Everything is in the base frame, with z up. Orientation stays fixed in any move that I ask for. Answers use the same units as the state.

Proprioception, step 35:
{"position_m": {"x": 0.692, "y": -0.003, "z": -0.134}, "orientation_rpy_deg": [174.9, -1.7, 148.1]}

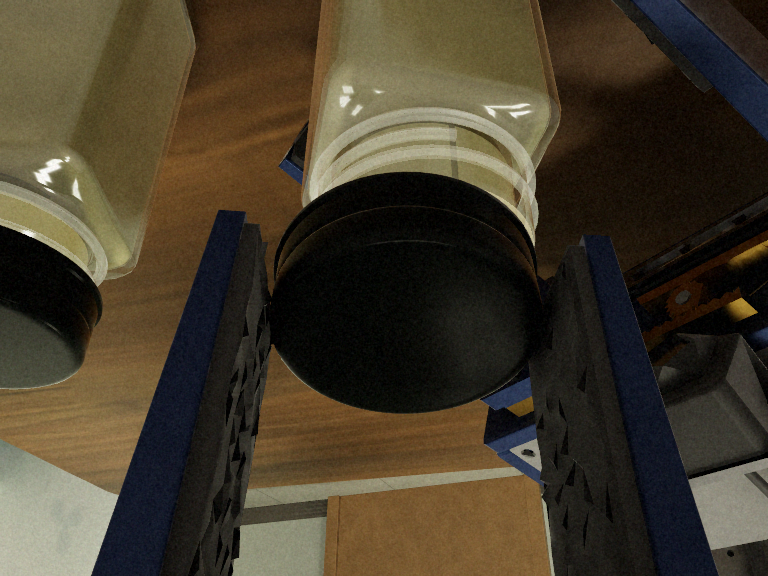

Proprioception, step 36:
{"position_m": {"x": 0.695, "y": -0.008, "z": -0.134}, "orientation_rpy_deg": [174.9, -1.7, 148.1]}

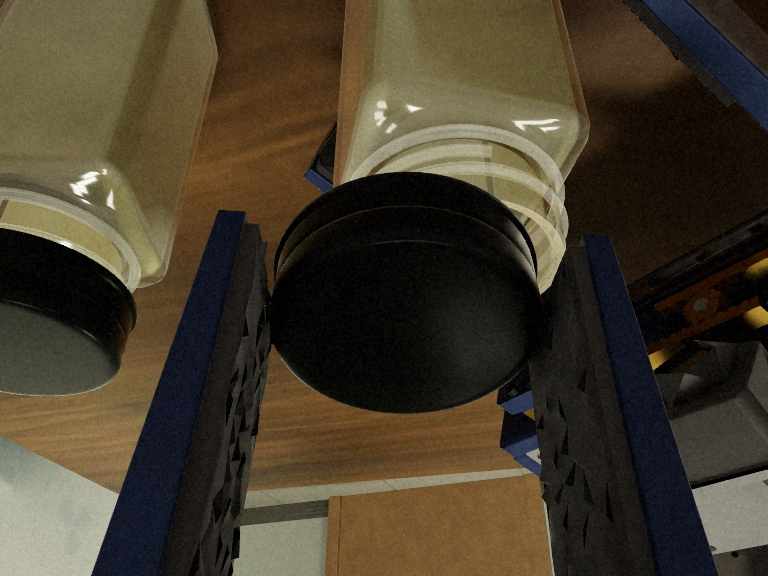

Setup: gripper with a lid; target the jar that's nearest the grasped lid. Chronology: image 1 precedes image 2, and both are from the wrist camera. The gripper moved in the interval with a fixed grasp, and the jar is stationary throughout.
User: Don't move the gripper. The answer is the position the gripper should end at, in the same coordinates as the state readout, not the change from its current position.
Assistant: {"x": 0.695, "y": -0.008, "z": -0.134}
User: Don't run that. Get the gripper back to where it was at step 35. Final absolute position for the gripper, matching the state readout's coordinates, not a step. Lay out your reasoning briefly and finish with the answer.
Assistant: Now at {"x": 0.695, "y": -0.008, "z": -0.134}
Move by {"x": -0.003, "y": 0.005, "z": 0.000}
x: 0.695 - 0.003 = 0.692
y: -0.008 + 0.005 = -0.003
z: -0.134 + 0.000 = -0.134
So: {"x": 0.692, "y": -0.003, "z": -0.134}
